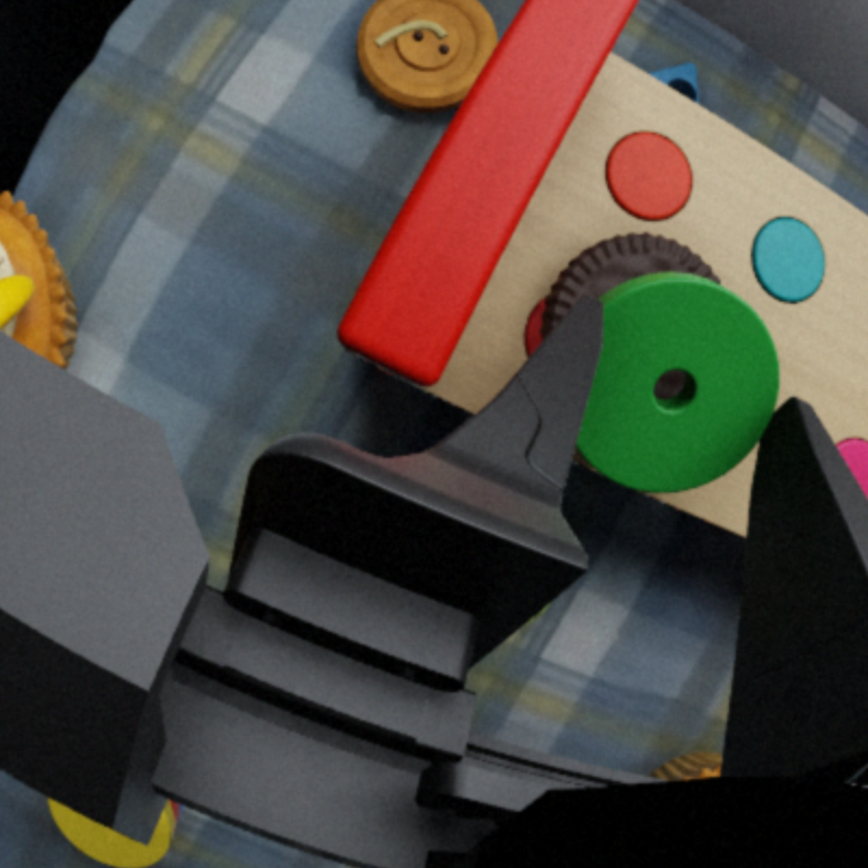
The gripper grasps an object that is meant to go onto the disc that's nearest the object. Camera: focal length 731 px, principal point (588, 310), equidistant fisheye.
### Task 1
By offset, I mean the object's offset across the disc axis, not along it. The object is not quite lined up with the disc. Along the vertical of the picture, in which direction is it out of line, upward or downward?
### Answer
Downward
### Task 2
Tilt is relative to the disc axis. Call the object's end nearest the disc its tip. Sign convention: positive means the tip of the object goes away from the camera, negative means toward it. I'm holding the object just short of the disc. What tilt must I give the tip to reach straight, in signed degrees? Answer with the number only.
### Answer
-9
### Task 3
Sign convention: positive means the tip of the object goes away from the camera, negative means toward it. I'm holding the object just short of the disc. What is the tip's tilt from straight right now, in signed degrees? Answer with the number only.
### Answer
9
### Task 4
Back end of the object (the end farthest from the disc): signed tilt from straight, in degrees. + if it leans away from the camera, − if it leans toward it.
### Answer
-9°
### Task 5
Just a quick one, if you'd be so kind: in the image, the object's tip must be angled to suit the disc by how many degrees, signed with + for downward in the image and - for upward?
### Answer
+16°
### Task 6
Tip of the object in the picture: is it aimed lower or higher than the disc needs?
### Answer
higher
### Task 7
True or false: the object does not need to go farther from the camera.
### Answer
False
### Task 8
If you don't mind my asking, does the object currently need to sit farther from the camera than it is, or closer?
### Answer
farther
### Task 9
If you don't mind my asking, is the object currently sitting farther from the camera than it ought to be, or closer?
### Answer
closer
